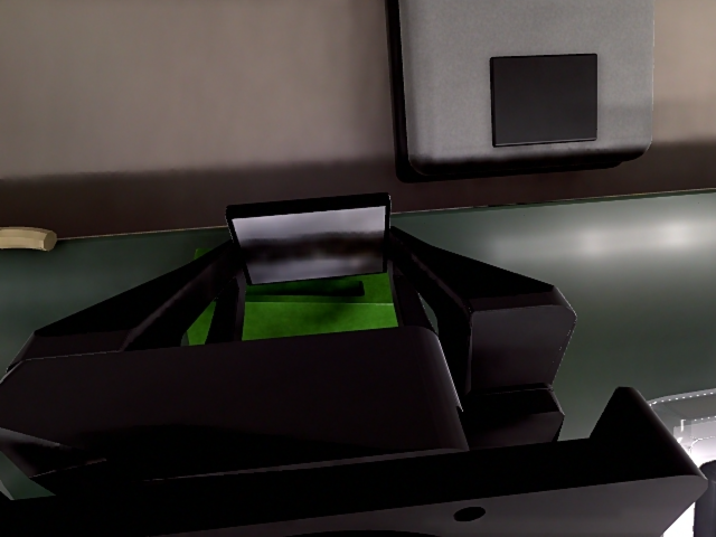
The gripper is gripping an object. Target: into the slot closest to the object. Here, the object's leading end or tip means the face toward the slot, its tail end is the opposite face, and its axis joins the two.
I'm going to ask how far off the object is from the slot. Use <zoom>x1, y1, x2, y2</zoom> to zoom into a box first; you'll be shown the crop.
<zoom>140, 180, 460, 500</zoom>
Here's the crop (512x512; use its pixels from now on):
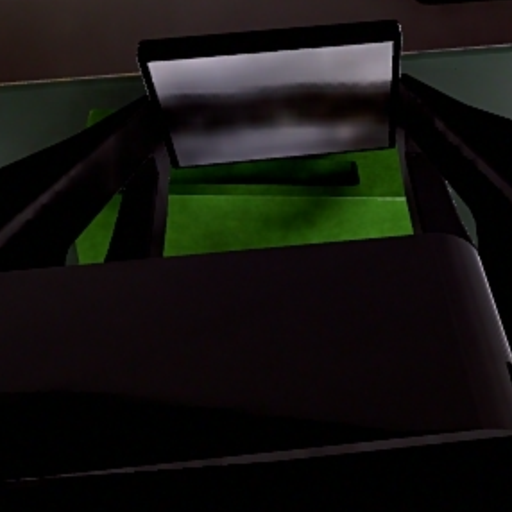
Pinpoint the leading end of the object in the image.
[285, 151]
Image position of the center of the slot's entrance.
[243, 171]
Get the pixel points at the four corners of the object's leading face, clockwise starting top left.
[173, 152], [393, 132], [396, 150], [172, 171]
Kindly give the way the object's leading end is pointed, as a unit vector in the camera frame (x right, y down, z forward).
[0.02, 0.67, 0.74]
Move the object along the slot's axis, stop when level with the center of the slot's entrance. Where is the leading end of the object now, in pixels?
[283, 167]
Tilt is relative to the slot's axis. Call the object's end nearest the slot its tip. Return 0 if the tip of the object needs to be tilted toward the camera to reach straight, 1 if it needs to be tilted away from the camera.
0
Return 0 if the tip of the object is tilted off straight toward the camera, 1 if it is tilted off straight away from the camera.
1
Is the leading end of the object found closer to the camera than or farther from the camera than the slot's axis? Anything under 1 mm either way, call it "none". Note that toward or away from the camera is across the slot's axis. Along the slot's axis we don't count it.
farther
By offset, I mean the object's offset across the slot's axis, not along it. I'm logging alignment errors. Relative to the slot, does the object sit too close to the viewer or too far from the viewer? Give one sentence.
It sits too far from the viewer.
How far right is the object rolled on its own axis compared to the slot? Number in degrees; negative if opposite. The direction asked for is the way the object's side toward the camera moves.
0
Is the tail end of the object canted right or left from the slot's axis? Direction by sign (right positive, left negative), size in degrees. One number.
-9
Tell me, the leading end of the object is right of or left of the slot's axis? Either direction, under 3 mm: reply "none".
right
